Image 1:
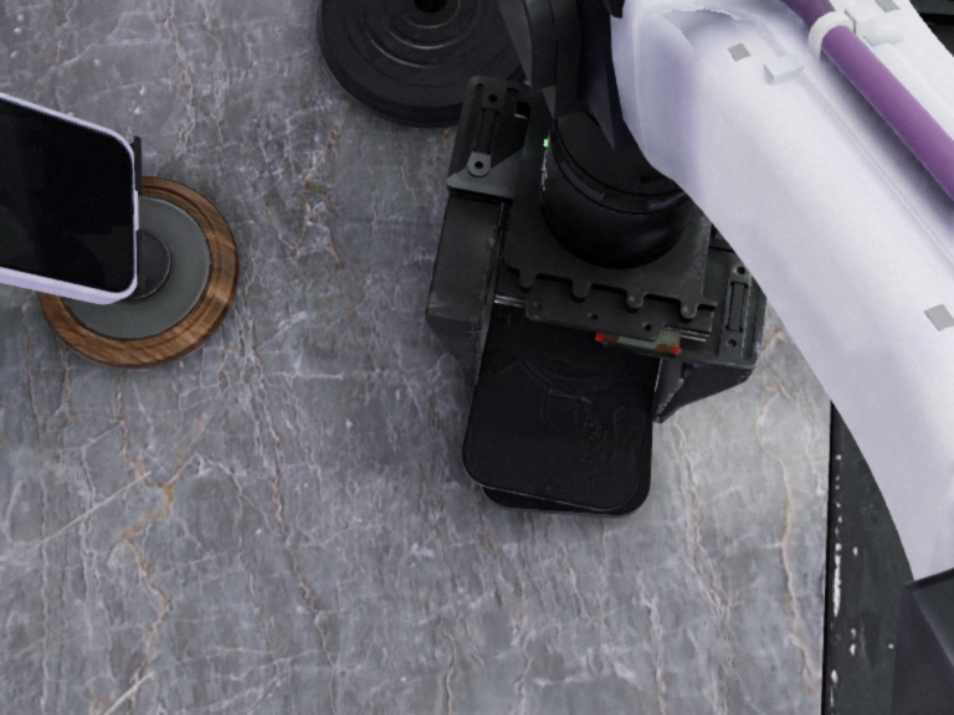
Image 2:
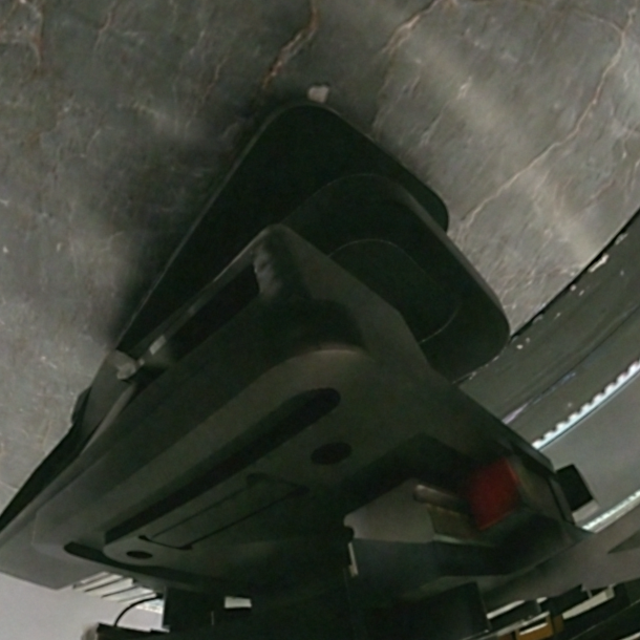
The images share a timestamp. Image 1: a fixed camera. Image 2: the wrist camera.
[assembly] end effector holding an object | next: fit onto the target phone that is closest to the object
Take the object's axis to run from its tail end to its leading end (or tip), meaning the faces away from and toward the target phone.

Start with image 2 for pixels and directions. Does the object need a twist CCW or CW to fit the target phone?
It needs a 7° twist CCW.
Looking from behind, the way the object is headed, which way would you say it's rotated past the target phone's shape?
Clockwise.
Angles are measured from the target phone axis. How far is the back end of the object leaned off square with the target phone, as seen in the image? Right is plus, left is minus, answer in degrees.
-3°
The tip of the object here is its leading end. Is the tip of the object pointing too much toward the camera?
Yes
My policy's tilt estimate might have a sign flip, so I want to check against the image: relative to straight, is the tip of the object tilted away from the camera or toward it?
The tip is tilted toward the camera.
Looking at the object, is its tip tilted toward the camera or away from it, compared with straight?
toward
